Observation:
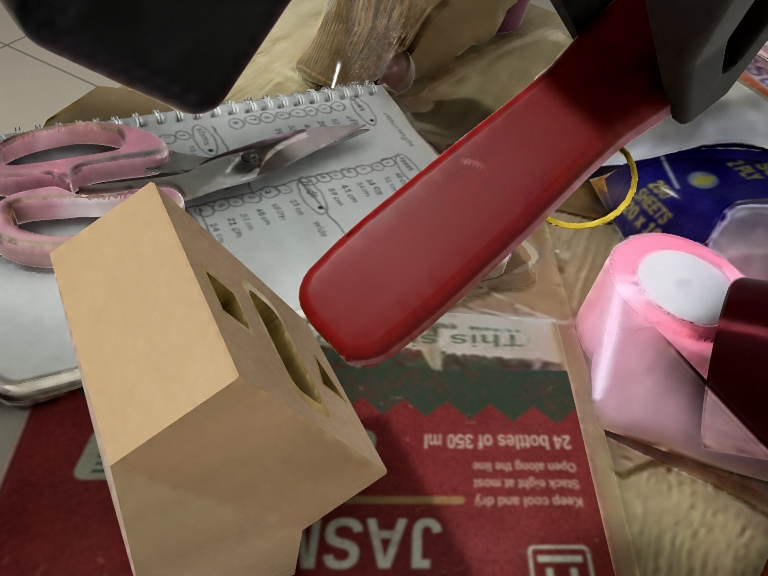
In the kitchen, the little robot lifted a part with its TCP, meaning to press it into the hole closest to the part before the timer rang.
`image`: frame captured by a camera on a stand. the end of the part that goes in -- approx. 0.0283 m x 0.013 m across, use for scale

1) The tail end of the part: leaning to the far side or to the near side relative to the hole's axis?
far side

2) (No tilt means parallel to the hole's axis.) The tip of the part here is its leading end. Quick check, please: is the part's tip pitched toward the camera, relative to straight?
Yes

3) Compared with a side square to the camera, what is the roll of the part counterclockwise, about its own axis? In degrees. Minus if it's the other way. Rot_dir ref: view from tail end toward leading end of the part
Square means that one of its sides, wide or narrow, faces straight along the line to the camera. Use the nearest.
-17.0

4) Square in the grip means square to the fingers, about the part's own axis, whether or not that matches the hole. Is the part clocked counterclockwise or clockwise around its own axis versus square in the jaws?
counterclockwise

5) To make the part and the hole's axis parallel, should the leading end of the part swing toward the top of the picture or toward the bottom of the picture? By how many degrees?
up, 6.8 degrees

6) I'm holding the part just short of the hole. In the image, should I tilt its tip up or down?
Up

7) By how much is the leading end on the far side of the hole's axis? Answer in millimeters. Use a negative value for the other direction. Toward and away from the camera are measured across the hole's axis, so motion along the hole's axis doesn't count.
-1.0

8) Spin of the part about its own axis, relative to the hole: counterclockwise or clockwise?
counterclockwise
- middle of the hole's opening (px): (284, 345)
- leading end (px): (323, 337)
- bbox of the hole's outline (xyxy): [244, 284, 325, 408]
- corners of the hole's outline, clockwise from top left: (244, 284), (275, 311), (325, 408), (295, 386)
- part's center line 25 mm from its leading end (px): (404, 266)
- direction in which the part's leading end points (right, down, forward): [-0.75, 0.66, -0.01]
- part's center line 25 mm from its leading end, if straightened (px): (412, 276)
